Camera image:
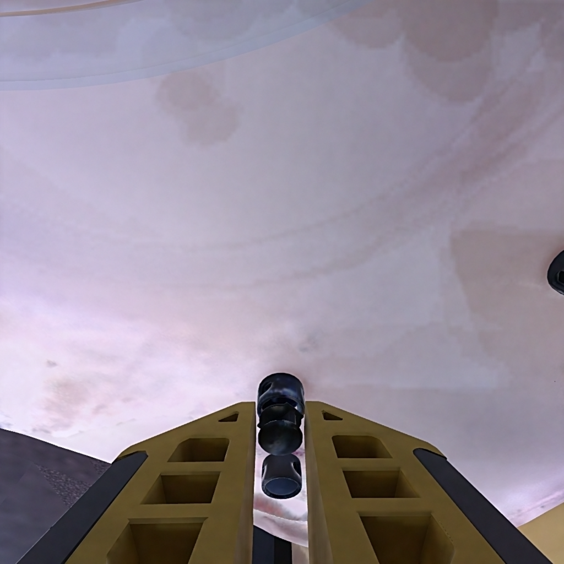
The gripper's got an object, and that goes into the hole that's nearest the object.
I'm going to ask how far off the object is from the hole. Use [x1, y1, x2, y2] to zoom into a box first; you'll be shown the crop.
[240, 370, 340, 470]
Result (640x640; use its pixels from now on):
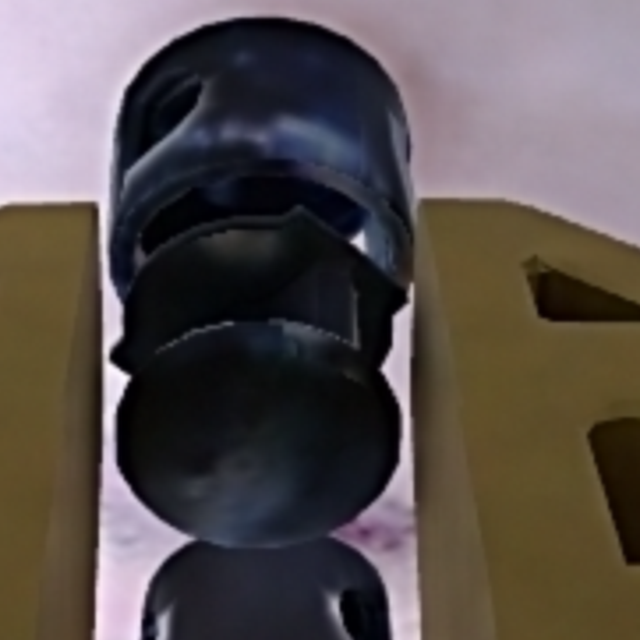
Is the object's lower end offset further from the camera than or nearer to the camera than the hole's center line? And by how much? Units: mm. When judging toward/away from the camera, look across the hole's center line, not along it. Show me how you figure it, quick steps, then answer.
Leading end at (257, 314), hole at (262, 270)
Gap along the axis ≈ 5.1 mm
Pushed straight in, it lands at (257, 229)
Its miss has a component of 42.0 px nearer to the camera
Scale that way ≈ 13.71 px/mm
Offset = 42.0 / 13.71 = 3.1 mm
Final answer: nearer, 3.1 mm
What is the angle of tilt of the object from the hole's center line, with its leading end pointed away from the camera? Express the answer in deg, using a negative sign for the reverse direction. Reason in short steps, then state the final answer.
Leading end at (257, 314)
10 mm back along its center line: (258, 500)
If it were straight, that would be at (258, 509)
The difference has a component of 8.9 px nearer to the camera
At about 14.68 px/mm, that's 8.9 / 14.68 = 0.6 mm
Its tail end leans asin(0.6 / 10) = 3° that way, so its leading end points further from the camera
Final answer: 3
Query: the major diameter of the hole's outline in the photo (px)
257 px
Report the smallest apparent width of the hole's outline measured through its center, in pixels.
179 px
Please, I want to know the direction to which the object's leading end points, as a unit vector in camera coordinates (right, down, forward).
[-0.01, -0.39, 0.92]
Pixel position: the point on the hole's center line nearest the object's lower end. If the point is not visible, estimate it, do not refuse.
(263, 357)
